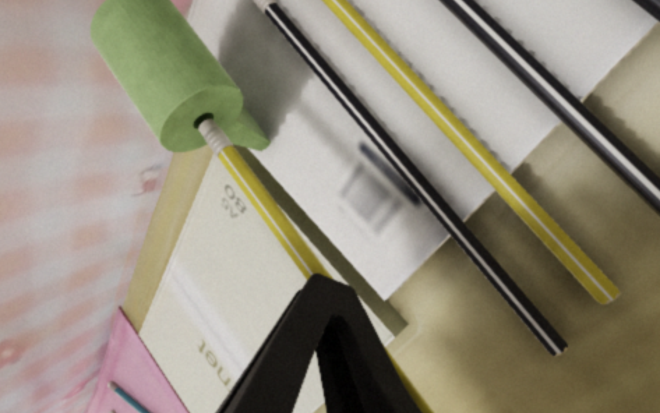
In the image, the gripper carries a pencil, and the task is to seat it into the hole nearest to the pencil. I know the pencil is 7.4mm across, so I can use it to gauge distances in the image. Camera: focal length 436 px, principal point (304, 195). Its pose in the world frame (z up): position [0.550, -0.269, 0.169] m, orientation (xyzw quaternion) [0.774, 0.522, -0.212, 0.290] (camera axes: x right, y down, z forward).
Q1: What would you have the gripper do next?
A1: Tilt the pencil's back end 6° away from the camera, pivoting on its leading end. Shift the pencil 3 mm toward the camera. Then guide it straight in.
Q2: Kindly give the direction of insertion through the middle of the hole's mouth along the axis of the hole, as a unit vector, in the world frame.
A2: [-0.94, -0.35, 0.00]
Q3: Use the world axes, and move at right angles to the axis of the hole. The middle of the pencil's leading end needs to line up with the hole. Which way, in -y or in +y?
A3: +y
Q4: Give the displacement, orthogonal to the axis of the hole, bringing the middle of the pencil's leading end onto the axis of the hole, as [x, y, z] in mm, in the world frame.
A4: [-0.7, 1.8, 1.7]
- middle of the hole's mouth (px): (203, 120)
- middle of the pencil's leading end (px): (205, 124)
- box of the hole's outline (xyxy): [193, 112, 213, 128]
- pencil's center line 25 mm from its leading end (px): (240, 171)
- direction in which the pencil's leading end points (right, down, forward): [-0.58, -0.73, 0.36]
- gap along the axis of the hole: 0 mm
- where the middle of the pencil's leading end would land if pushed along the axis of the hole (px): (205, 123)
